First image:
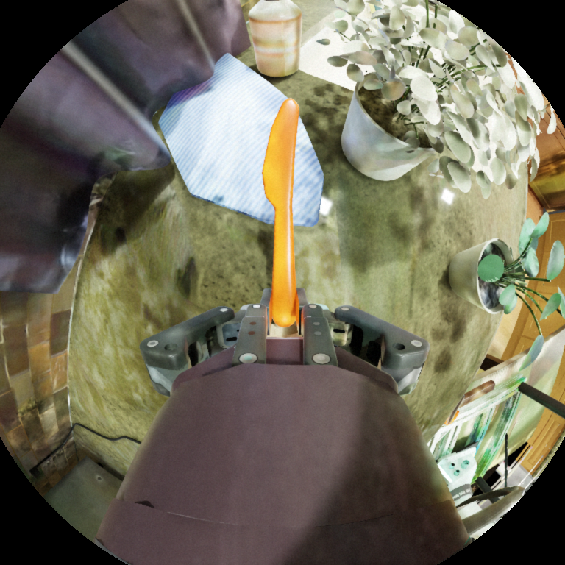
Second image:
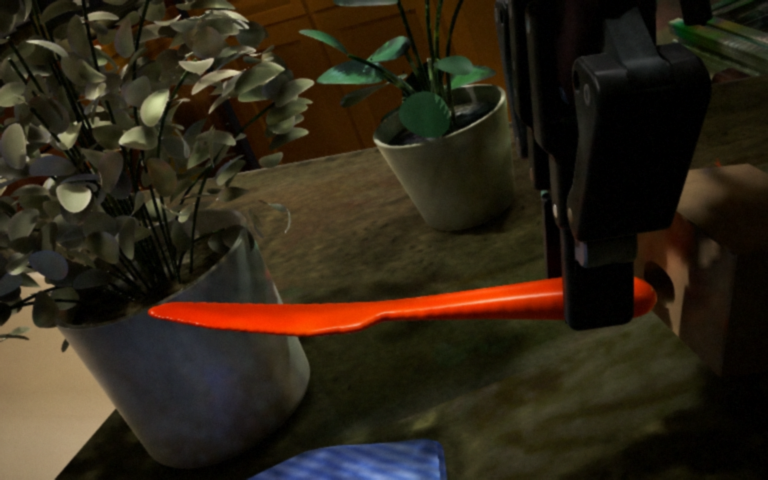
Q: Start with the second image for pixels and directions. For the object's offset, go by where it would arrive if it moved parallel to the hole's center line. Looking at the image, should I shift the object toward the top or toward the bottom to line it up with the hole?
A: Shift it toward the top of the image.

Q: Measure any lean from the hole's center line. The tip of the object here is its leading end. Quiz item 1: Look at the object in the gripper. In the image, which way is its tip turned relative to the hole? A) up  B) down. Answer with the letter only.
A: B

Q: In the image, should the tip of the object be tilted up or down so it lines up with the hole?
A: up

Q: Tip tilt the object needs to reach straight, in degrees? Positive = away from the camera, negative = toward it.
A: +4°
